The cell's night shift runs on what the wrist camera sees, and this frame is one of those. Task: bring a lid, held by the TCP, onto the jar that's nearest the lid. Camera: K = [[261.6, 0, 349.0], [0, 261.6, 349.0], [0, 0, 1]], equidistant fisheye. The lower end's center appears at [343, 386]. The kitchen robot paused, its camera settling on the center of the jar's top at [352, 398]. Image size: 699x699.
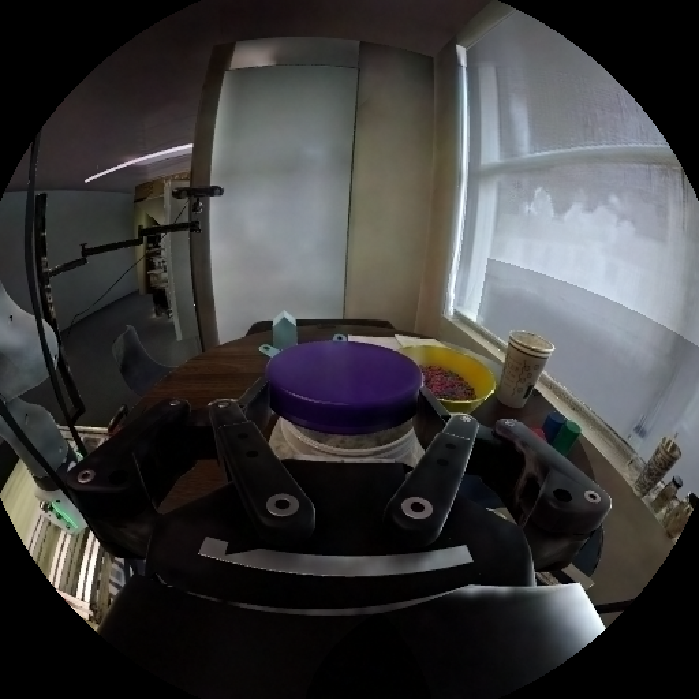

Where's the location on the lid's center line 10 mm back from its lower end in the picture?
[344, 371]
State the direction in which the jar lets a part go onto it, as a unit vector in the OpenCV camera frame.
[-0.06, 0.90, 0.42]
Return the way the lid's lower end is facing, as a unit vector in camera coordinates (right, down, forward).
[-0.06, 0.94, 0.33]
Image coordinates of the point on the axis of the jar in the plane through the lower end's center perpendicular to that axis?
[353, 387]
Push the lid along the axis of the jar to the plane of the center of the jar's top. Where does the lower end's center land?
[343, 397]
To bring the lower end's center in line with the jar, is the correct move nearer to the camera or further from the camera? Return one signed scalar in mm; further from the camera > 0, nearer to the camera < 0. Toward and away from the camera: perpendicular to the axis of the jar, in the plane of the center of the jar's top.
-0.9
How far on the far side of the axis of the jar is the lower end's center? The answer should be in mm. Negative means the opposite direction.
+0.9
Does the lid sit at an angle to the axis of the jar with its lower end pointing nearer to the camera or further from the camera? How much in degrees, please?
nearer, 6°
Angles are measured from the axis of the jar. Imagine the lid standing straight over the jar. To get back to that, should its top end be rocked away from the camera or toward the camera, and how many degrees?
Toward the camera, 6 degrees.
